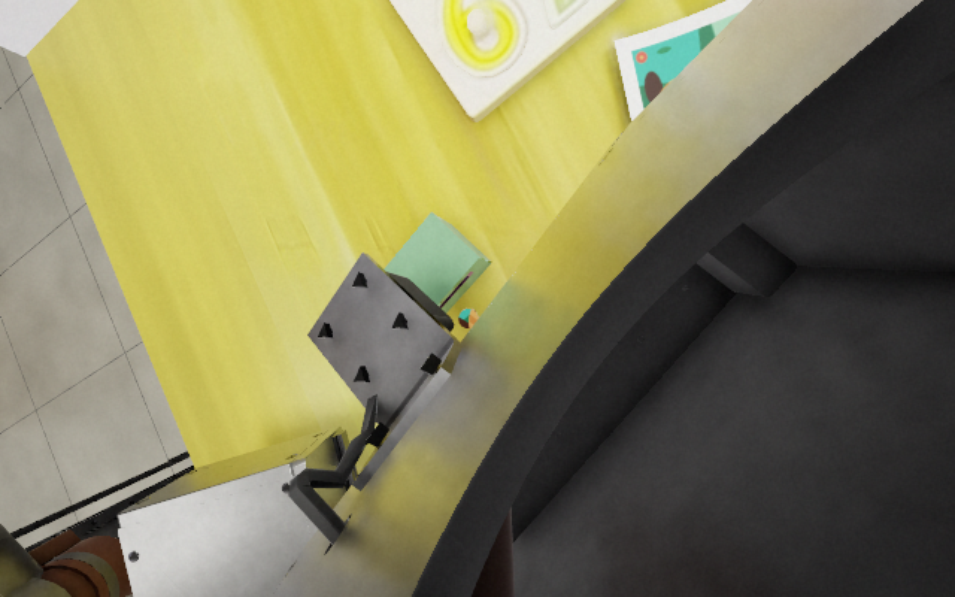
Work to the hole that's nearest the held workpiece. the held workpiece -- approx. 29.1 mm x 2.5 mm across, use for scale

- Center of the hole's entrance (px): (447, 299)
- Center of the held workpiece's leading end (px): (460, 312)
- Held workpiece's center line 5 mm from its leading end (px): (468, 318)
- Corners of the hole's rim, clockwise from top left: (466, 276), (469, 276), (429, 321), (425, 322)
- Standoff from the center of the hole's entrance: 10 mm
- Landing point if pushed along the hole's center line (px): (446, 298)
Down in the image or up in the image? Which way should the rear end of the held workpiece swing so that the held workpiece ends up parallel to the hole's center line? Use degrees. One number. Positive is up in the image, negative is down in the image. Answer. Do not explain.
-7
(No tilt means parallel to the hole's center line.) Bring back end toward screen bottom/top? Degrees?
Toward screen bottom, 7°
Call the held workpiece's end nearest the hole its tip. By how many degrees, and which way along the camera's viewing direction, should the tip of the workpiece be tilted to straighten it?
7° away from the camera
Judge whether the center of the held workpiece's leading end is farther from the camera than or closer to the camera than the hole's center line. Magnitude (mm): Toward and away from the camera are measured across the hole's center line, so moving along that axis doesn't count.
Unclear from this view: probably between 16 mm closer and 0 mm. A closer look or another angle would help.
